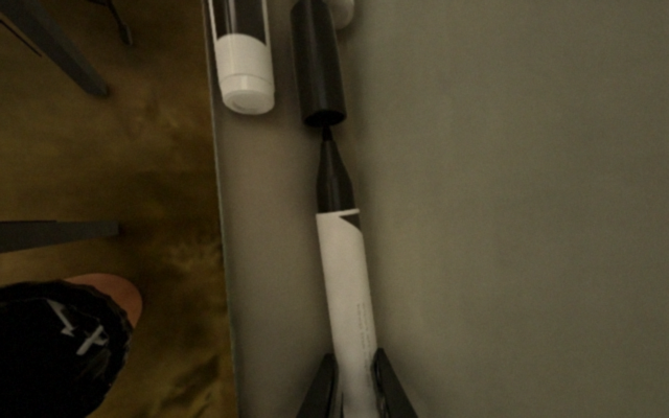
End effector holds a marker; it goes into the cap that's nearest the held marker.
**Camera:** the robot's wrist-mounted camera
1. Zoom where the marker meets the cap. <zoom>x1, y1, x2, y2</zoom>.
<zoom>280, 80, 390, 190</zoom>
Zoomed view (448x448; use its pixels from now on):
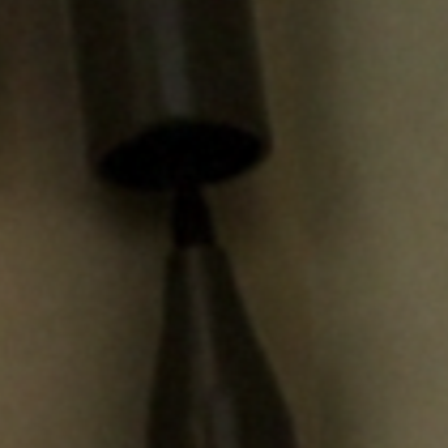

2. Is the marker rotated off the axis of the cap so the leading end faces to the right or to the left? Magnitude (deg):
0°

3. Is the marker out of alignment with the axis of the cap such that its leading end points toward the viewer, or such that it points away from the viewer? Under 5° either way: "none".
none

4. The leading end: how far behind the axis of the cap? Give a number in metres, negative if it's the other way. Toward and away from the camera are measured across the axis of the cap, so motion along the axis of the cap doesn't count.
0.0028
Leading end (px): [185, 179]
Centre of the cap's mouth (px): [181, 160]
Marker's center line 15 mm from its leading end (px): [206, 334]
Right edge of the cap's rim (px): [262, 149]
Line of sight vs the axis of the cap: 69°
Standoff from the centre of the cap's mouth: 0.0008 m
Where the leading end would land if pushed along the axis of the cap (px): [184, 171]
